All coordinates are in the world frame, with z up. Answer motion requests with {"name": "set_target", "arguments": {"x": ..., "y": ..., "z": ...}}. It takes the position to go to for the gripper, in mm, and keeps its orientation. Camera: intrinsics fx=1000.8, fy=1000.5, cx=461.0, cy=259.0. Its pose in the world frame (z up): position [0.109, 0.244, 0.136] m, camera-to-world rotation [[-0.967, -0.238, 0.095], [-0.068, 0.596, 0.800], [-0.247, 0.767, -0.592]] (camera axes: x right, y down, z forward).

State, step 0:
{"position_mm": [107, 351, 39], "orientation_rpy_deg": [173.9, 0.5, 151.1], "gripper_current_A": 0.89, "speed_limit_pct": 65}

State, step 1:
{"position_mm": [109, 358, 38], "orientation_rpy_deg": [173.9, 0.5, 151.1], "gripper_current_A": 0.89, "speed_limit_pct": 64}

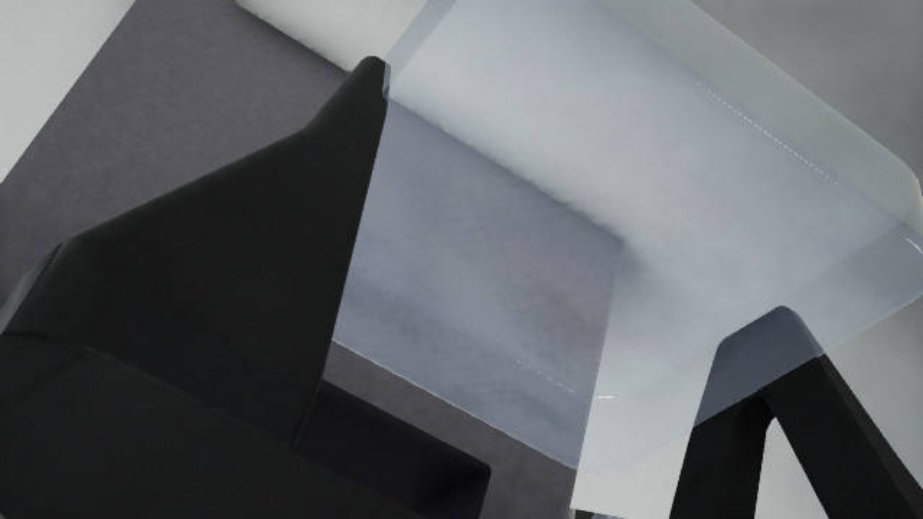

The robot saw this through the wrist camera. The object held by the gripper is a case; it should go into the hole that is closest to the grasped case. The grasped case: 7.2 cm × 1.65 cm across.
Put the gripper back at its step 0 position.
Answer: {"name": "set_target", "arguments": {"x": 107, "y": 351, "z": 39}}

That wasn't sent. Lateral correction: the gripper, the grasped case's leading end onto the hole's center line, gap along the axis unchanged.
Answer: {"name": "set_target", "arguments": {"x": 119, "y": 353, "z": 48}}

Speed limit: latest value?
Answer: 64%
